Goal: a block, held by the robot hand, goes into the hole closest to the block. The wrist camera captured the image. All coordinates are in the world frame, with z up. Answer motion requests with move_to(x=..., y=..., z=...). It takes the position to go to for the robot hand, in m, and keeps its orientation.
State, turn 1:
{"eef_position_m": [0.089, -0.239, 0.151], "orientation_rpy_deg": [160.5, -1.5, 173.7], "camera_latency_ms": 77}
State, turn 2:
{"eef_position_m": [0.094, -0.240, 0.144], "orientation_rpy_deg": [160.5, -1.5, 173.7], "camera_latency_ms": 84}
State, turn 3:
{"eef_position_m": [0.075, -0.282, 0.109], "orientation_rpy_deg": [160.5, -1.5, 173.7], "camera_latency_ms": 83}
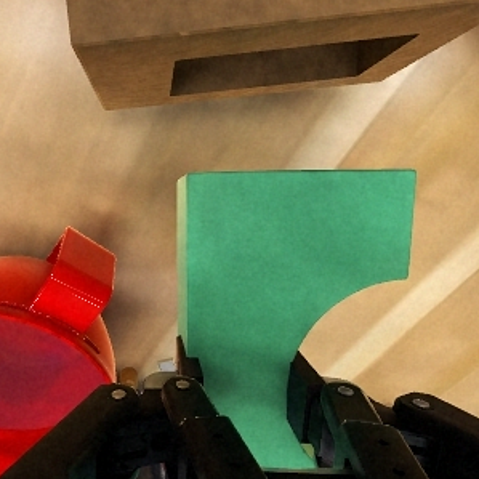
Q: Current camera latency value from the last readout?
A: 83 ms
